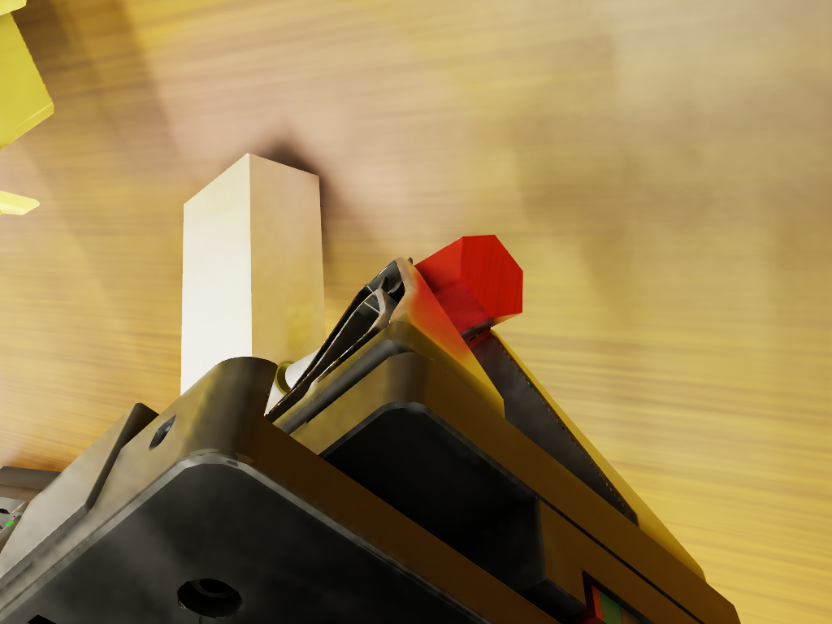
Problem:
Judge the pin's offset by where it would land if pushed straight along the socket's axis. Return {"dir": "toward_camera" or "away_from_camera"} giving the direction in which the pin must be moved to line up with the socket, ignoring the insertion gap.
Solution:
{"dir": "away_from_camera"}

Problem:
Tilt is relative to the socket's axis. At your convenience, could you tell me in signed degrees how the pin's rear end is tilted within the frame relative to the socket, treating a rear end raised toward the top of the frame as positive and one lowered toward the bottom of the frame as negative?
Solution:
+4°
